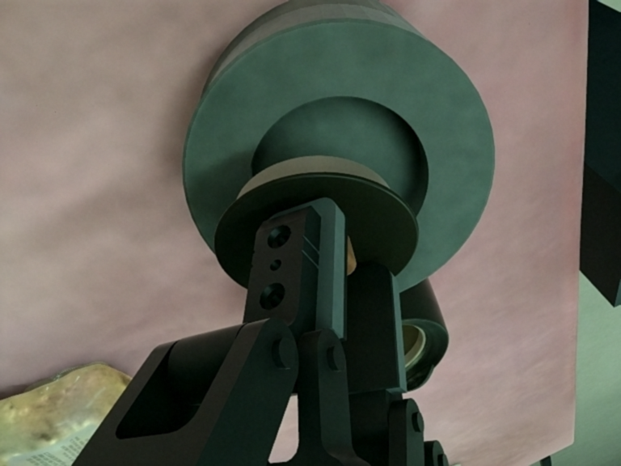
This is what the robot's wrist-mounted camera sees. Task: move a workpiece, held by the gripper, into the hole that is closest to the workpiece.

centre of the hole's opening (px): x=338, y=185
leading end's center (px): x=314, y=215
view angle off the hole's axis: 26 deg
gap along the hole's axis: 17.3 mm
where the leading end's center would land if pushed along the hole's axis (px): x=313, y=190
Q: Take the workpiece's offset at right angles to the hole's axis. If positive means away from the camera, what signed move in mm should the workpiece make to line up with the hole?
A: -0.9 mm
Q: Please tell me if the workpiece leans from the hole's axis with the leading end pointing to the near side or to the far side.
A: near side
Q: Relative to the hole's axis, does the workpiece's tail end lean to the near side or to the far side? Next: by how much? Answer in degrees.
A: far side, 19 deg
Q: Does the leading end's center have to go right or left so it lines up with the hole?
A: right
